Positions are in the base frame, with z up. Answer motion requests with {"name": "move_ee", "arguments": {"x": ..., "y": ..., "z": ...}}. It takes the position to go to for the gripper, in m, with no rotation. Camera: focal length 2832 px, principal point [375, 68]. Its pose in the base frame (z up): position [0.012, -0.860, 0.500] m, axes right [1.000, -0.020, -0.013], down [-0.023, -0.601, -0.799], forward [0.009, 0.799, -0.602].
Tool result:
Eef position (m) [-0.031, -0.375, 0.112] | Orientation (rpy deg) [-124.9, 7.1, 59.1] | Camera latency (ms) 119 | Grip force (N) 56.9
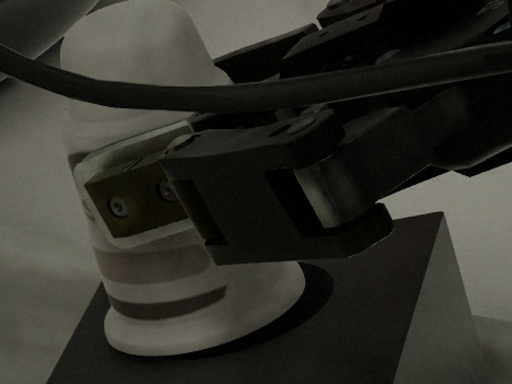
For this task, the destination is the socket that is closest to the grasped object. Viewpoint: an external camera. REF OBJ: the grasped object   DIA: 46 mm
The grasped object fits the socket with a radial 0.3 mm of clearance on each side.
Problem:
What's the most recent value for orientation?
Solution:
[-124.9, 7.1, 59.1]
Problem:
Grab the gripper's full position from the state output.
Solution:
[-0.031, -0.375, 0.112]
